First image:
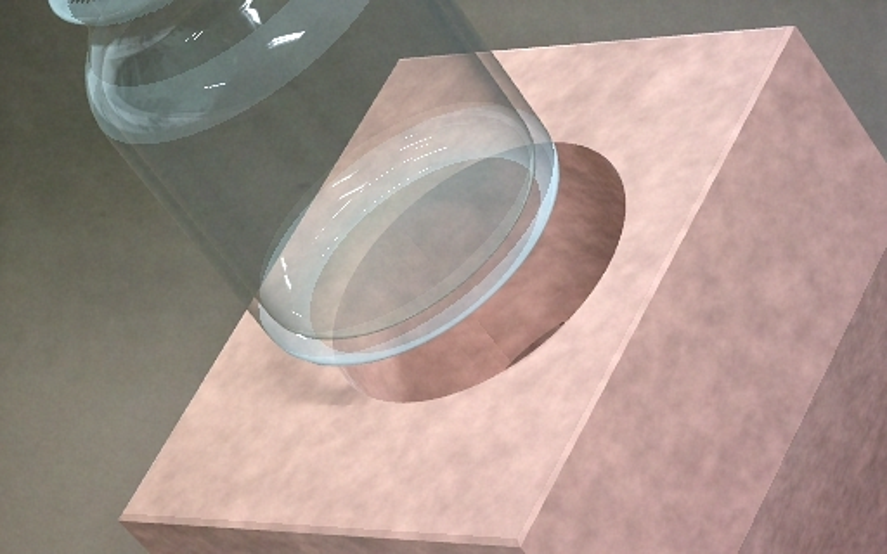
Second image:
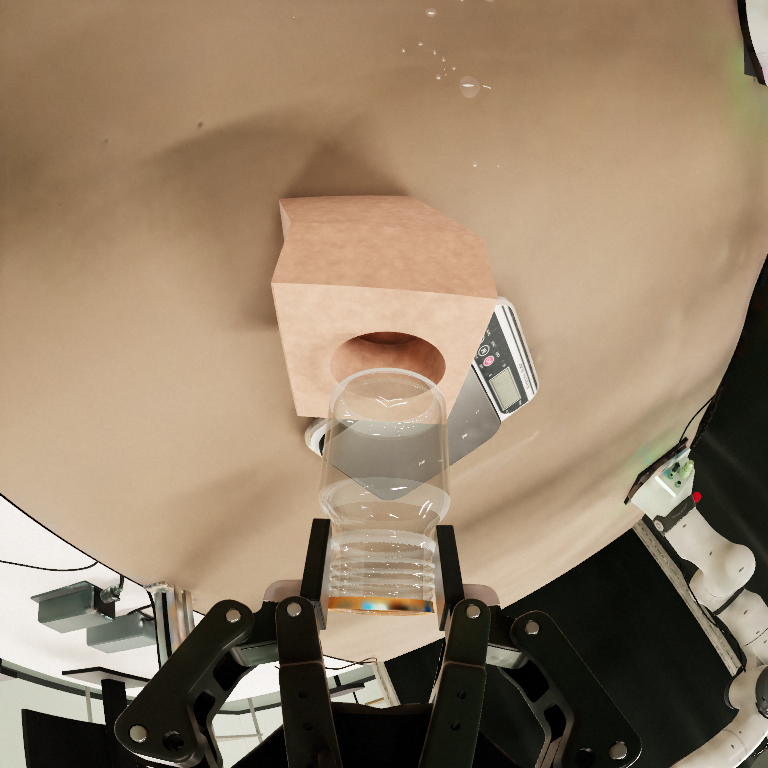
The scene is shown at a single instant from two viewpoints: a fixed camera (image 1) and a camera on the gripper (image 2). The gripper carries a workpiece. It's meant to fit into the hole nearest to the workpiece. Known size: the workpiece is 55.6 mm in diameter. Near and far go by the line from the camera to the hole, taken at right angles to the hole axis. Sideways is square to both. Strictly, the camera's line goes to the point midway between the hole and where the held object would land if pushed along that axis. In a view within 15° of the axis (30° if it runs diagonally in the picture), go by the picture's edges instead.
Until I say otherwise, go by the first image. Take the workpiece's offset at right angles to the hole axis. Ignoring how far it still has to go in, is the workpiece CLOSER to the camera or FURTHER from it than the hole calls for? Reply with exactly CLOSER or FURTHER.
CLOSER
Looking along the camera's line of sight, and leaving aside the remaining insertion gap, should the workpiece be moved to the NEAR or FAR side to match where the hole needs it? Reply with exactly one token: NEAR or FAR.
FAR
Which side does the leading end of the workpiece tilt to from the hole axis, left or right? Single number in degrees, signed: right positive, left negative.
-1.5
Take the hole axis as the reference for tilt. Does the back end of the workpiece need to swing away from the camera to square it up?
No
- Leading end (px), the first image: [423, 253]
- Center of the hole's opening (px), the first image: [476, 269]
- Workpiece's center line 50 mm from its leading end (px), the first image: [253, 29]
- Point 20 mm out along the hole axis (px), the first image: [412, 188]
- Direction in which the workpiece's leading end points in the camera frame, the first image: [0.52, 0.68, 0.51]
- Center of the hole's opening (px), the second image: [387, 369]
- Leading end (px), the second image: [388, 398]
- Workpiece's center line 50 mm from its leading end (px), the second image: [384, 496]
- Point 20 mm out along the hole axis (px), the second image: [386, 405]
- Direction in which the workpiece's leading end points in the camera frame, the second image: [0.04, -0.80, 0.59]
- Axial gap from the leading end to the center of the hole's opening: 12 mm
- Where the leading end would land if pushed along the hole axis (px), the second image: [388, 378]
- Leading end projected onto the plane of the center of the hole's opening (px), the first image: [462, 301]
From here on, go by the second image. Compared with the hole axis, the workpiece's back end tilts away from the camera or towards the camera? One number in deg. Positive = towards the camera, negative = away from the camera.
+2.8
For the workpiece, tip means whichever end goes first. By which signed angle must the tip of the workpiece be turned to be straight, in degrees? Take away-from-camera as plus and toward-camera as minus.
-2.8°
